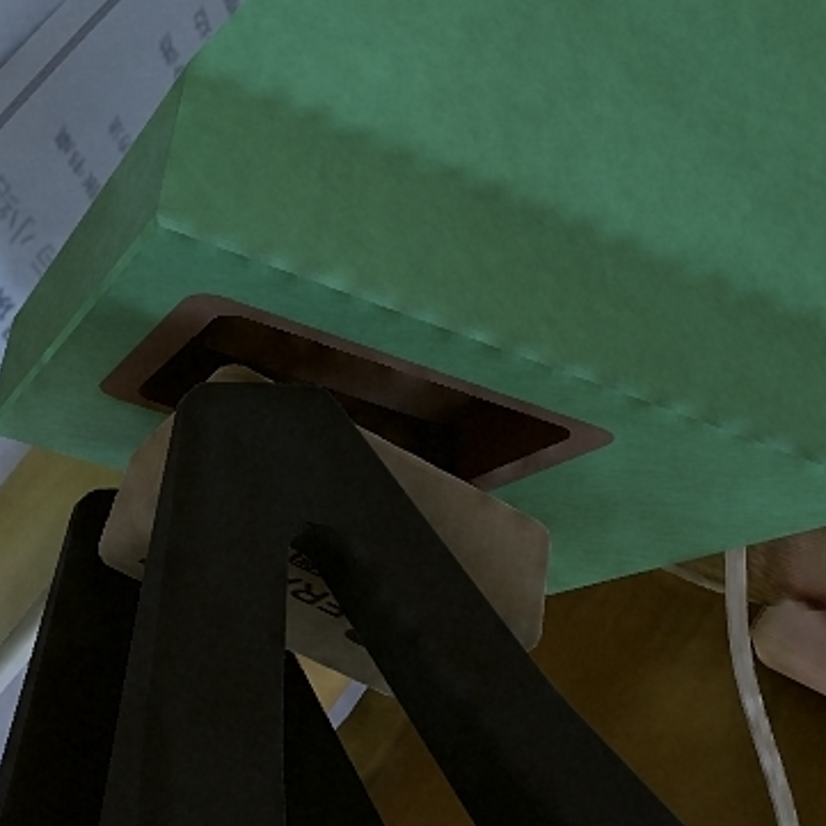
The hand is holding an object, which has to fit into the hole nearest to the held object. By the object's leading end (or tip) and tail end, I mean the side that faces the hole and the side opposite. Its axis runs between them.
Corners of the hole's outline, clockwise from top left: (130, 394), (223, 309), (581, 433), (442, 491)
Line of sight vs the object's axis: 59°
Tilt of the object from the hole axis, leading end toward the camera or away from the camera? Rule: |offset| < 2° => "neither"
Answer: Away
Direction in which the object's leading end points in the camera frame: [0.24, -0.77, 0.59]
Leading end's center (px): (336, 486)
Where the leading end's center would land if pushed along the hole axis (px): (344, 423)
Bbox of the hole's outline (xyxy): [130, 309, 581, 491]
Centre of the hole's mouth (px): (347, 413)
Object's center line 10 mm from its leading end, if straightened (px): (324, 580)
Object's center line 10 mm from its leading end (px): (316, 571)
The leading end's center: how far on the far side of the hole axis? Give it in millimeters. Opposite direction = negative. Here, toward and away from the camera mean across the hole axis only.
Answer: 3.0
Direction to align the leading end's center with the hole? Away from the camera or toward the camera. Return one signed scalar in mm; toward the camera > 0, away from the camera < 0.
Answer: 3.0
